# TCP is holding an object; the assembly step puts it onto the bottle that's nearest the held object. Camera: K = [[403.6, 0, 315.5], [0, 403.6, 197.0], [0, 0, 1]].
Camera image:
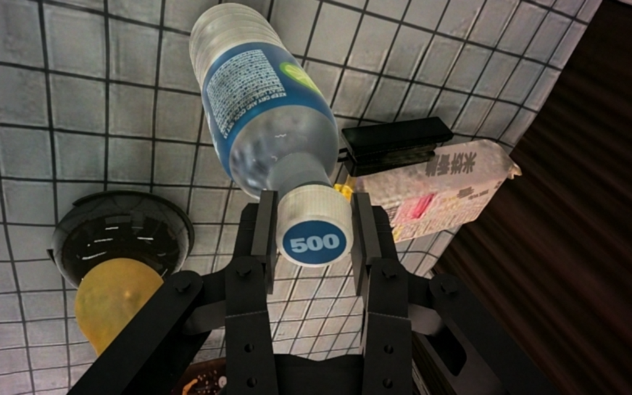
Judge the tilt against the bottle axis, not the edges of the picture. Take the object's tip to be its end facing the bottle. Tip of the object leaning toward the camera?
No
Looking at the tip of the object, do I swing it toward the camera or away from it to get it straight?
Toward
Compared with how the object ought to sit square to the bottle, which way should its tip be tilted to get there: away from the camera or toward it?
Toward it
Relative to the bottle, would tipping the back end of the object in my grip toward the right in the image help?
Yes
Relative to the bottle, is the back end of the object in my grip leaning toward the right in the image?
No
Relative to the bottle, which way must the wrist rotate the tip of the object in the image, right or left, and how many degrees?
Left, 17 degrees
